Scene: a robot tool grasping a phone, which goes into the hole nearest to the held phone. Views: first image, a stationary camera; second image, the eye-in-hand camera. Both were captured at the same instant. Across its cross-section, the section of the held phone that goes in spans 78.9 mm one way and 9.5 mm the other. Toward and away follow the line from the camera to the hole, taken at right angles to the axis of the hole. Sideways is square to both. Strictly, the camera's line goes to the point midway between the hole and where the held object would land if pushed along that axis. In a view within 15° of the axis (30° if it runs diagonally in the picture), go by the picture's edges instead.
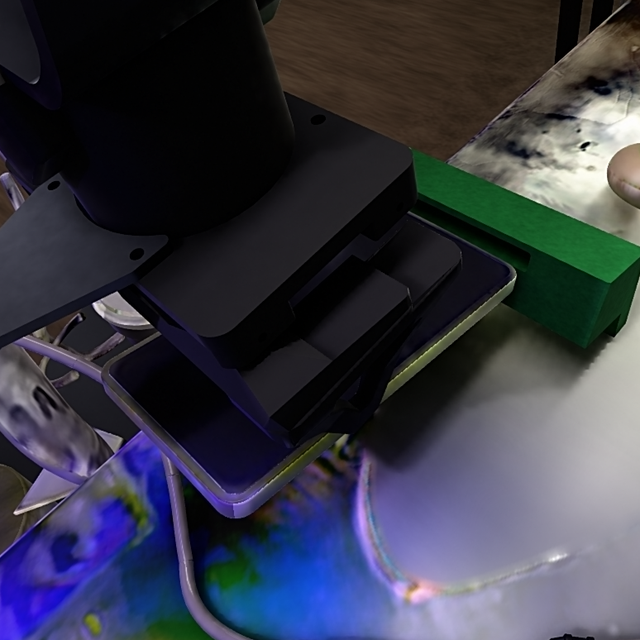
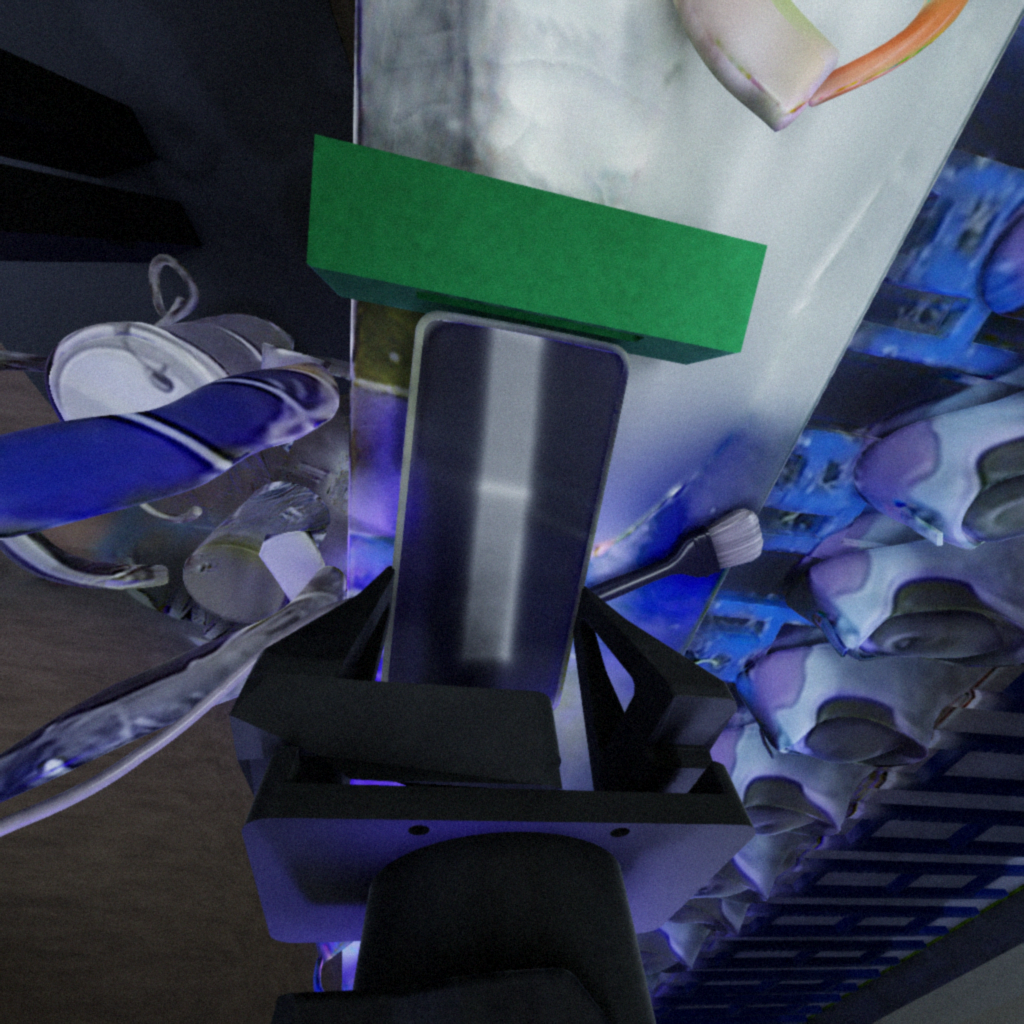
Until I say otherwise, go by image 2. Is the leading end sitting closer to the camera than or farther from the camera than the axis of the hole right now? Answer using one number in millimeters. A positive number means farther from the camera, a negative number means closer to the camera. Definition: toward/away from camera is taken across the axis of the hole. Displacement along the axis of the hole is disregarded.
6

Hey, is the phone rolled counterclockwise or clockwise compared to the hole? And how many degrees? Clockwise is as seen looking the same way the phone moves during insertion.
1.3 deg clockwise
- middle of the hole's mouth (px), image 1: (453, 226)
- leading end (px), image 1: (449, 239)
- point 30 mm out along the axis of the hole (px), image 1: (412, 250)
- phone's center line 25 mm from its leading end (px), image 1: (416, 262)
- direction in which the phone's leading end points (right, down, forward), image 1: [0.71, -0.44, 0.54]
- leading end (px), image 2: (529, 327)
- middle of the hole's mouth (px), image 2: (532, 318)
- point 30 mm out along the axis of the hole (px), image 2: (518, 406)
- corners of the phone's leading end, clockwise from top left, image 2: (430, 306), (625, 344), (616, 346), (432, 311)
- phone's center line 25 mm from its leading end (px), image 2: (518, 398)
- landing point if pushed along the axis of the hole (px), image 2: (530, 322)
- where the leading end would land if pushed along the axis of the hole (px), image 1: (452, 237)

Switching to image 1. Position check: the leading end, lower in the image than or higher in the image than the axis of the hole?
lower

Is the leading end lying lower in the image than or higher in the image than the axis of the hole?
lower
